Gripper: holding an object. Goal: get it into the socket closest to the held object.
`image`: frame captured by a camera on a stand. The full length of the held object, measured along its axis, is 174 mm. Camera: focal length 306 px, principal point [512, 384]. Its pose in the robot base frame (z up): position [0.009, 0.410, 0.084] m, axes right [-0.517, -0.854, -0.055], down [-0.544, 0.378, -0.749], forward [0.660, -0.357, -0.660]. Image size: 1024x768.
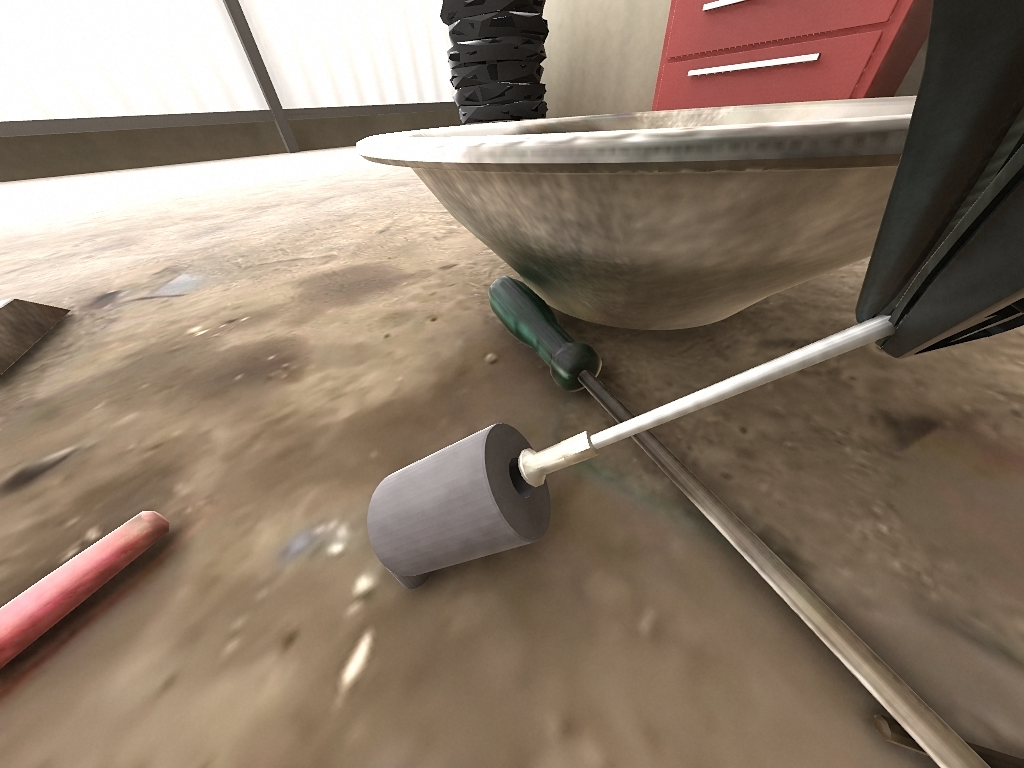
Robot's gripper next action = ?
Tilt the object's tail end 6.3° away from the camera, pivoting on its leading end. Move the object 1.2 mm down in the image and 3.9 mm away from the camera. Then slide it straight in.
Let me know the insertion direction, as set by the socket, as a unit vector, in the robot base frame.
[0.44, 0.73, -0.53]
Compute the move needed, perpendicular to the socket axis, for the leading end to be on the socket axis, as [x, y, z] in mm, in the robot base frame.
[0.2, -2.5, -3.3]
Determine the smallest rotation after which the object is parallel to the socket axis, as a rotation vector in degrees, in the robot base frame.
[6, -1, 3]
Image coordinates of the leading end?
[526, 469]
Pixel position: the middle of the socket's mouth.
[520, 477]
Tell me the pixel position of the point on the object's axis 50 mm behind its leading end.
[763, 373]
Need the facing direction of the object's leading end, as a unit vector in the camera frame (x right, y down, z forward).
[-0.76, 0.45, 0.47]
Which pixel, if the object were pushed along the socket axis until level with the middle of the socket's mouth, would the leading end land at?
[512, 475]
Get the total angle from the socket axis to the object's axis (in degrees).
6.4°
